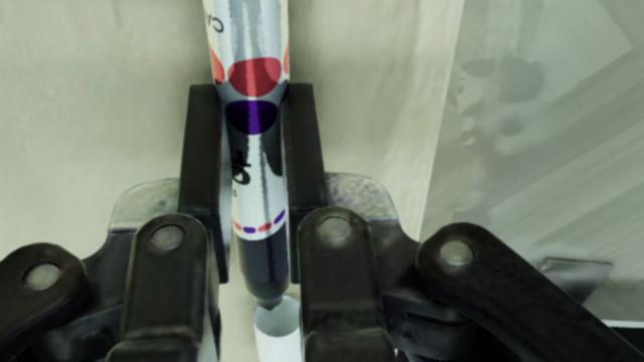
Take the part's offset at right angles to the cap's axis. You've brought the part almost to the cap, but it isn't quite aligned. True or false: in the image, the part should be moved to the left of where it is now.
False
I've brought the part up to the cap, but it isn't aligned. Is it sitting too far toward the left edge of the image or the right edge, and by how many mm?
The left edge, 2.3 mm
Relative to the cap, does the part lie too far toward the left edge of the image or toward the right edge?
It lies too far toward the left edge.
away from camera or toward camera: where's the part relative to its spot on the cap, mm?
away from camera, 2.0 mm
